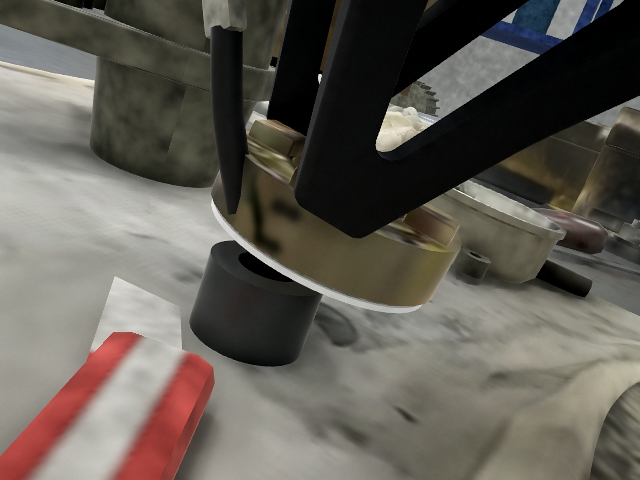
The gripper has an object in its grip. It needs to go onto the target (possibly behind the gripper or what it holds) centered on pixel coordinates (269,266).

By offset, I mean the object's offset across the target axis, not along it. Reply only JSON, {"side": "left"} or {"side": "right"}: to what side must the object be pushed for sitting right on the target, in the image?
{"side": "left"}
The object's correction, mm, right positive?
-9.1 mm
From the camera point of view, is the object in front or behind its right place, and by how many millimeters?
Behind, 7.1 mm
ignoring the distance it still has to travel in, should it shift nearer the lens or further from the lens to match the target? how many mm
nearer the lens, 7.1 mm
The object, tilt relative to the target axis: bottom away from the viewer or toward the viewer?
Away
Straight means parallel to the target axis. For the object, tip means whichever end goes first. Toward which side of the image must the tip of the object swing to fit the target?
Right
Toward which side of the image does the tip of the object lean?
Left
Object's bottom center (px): (320, 244)
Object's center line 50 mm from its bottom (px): (427, 31)
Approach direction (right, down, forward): [-0.33, 0.90, 0.28]
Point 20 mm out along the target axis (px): (298, 180)
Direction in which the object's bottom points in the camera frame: [-0.43, 0.85, 0.31]
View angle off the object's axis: 72 deg
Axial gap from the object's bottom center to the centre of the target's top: 6.4 mm
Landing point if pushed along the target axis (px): (311, 269)
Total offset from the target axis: 11.5 mm
